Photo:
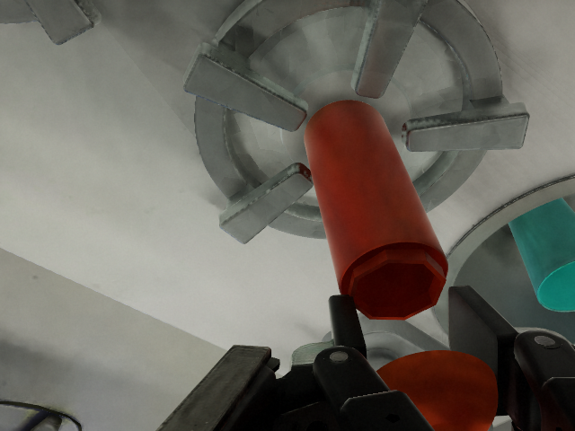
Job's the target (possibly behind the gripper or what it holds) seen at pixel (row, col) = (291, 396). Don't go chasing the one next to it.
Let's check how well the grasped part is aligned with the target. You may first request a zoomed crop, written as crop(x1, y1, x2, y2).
crop(190, 141, 480, 431)
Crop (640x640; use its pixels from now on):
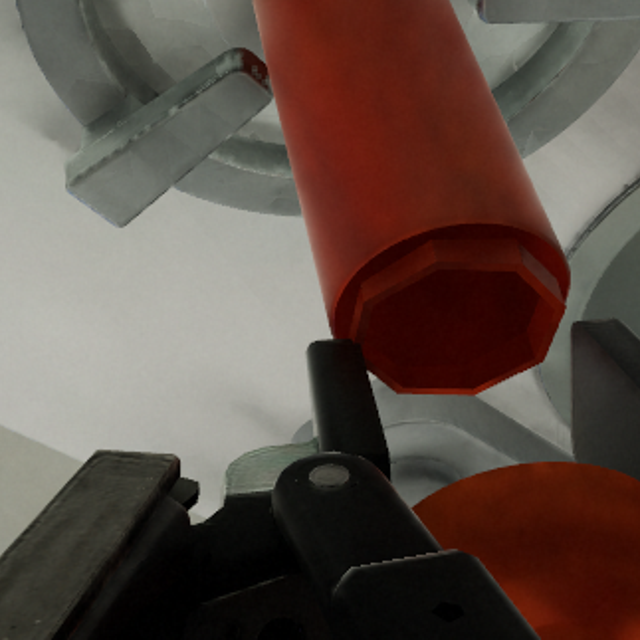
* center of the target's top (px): (457, 332)
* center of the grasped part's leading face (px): (522, 557)
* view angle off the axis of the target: 51°
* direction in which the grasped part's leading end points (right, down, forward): [-0.01, -0.57, 0.82]
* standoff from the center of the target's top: 32.1 mm
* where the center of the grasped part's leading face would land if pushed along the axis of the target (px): (468, 343)
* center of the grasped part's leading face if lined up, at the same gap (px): (510, 547)

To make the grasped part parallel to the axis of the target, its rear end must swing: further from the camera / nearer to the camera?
further

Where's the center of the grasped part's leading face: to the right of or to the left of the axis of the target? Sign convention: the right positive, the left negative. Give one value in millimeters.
+1.1

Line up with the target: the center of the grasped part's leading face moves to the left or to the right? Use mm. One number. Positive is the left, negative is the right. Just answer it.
+1.1

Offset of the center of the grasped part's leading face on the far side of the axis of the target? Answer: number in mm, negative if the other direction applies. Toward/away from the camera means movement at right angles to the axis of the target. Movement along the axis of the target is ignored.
+2.9

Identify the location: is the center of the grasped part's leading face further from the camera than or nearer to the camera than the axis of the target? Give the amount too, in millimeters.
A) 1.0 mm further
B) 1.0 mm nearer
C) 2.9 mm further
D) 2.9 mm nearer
C
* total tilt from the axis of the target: 7°
